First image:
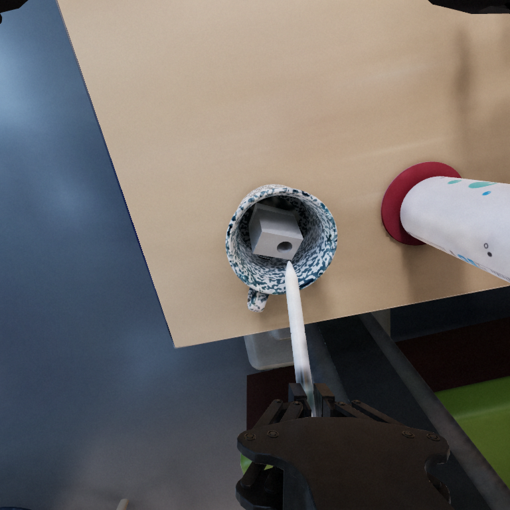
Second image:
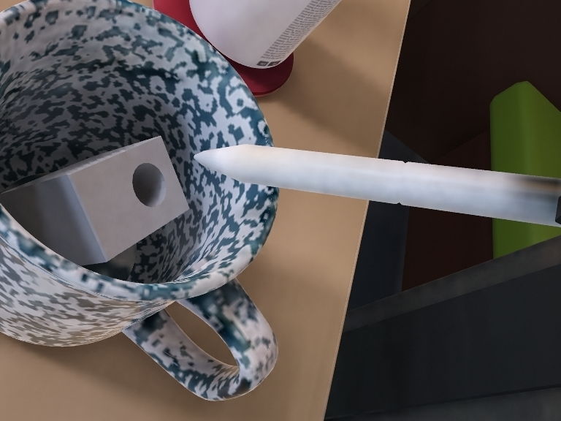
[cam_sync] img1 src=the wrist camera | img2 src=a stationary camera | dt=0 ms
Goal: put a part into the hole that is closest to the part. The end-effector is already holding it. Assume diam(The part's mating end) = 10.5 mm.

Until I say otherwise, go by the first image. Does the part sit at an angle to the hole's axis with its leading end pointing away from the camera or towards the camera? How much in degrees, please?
18° towards
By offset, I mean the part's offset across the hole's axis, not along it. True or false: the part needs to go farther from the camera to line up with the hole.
True
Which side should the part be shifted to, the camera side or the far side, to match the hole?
The far side, 6.3 mm.
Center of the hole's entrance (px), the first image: (284, 247)
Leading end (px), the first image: (288, 261)
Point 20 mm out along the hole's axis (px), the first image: (289, 262)
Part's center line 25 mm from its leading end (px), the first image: (292, 289)
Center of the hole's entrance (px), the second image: (149, 185)
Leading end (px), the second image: (195, 157)
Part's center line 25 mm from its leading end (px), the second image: (274, 167)
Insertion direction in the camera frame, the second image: [-0.83, 0.14, 0.53]
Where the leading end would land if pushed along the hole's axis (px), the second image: (136, 172)
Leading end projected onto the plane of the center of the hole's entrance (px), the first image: (283, 242)
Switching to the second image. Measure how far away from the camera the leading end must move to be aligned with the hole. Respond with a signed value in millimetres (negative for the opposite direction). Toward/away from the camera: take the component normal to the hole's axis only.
+4.1
